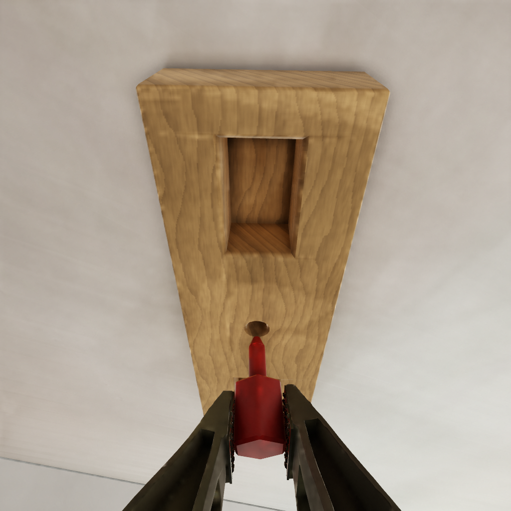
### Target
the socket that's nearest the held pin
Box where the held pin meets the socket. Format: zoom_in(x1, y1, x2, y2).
zoom_in(200, 300, 320, 420)
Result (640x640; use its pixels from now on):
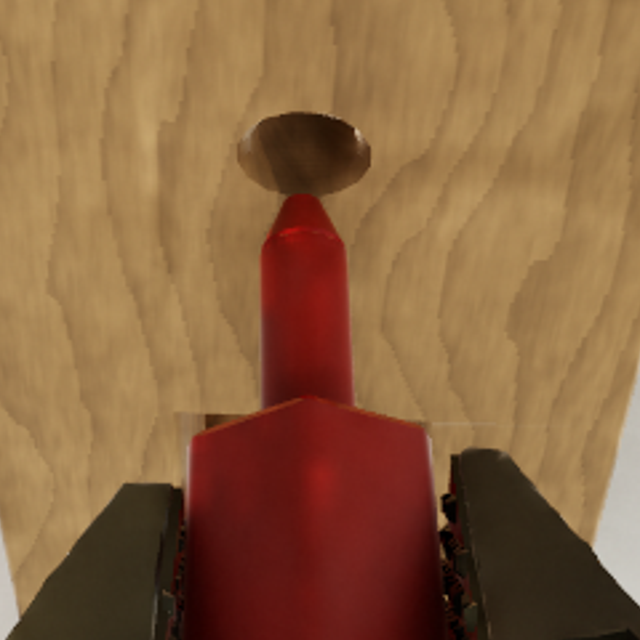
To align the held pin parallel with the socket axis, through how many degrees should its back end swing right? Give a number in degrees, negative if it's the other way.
-3
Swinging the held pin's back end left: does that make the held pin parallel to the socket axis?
yes
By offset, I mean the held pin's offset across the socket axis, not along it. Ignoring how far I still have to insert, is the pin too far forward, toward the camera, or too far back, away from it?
It's too far back.
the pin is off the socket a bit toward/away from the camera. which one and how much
away, 3.1 mm
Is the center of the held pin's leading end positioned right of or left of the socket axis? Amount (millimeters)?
0.0 mm
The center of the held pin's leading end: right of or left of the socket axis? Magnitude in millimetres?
0.0 mm
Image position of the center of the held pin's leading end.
(301, 202)
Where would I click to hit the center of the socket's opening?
(303, 155)
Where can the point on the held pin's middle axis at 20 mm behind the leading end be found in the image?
(309, 432)
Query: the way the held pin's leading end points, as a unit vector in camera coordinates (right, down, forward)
[-0.02, -0.63, 0.77]
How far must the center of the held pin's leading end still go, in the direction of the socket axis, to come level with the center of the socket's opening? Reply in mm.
2.4 mm
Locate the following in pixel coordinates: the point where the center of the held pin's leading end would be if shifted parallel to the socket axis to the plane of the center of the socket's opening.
(302, 178)
